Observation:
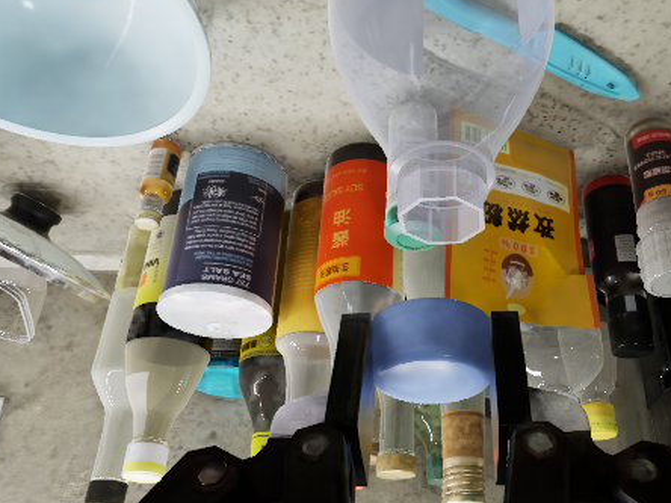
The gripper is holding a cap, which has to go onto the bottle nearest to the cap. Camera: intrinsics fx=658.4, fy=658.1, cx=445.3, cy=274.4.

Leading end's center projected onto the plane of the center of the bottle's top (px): [431, 215]
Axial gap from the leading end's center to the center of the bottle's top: 35.5 mm
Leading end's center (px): [431, 328]
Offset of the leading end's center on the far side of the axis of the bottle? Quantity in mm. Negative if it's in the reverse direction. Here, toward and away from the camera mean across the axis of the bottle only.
-3.5
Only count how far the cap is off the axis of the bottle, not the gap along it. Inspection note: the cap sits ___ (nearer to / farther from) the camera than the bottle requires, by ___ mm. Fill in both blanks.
Nearer to, 3.5 mm
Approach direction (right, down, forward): [-0.01, -0.88, 0.48]
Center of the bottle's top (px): [441, 222]
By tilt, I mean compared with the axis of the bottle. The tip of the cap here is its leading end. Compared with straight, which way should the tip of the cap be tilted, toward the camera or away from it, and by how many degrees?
Toward the camera, 4.8°
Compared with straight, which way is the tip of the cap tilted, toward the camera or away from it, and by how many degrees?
Away from the camera, 4.8°
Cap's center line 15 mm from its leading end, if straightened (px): [431, 383]
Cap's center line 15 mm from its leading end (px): [431, 381]
